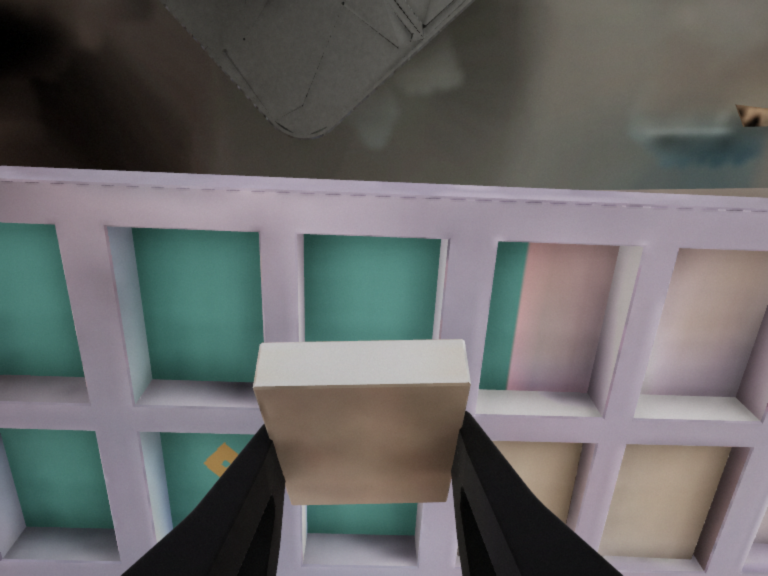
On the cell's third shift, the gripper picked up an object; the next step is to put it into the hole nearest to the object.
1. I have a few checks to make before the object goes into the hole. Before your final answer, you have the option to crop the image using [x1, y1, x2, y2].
[50, 116, 510, 576]
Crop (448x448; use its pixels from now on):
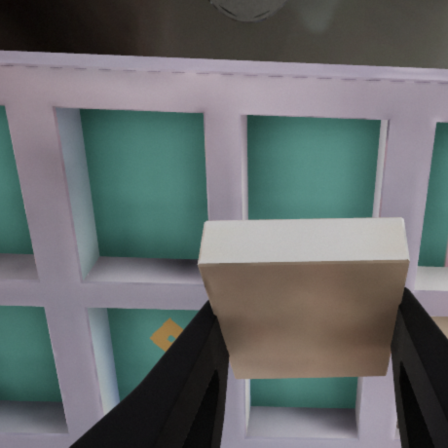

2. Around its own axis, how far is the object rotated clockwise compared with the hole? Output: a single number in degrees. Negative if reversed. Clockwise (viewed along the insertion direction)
-3

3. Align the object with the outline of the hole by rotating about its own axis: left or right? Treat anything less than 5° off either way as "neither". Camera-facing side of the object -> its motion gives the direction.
neither

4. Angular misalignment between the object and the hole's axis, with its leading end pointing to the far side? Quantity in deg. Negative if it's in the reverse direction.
-25

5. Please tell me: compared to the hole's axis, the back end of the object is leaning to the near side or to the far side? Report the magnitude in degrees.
Far side, 25°

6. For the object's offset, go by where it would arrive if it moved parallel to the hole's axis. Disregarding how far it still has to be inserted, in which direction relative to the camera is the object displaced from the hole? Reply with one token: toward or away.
toward

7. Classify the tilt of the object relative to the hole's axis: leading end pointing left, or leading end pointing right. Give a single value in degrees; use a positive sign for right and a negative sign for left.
-1

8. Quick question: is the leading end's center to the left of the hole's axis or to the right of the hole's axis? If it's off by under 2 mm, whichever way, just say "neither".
neither

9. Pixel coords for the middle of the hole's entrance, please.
(310, 208)

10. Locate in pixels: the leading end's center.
(308, 288)

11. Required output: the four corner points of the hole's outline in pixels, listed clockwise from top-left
(239, 113), (388, 119), (372, 290), (242, 286)

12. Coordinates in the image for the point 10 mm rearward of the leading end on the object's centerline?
(307, 330)

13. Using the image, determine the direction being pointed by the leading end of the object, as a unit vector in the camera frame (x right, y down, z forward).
[-0.02, -0.74, 0.67]

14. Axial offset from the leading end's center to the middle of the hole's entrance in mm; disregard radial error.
41 mm

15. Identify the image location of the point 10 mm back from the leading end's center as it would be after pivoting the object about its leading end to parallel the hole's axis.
(307, 317)

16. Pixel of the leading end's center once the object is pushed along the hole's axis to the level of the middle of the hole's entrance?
(310, 205)
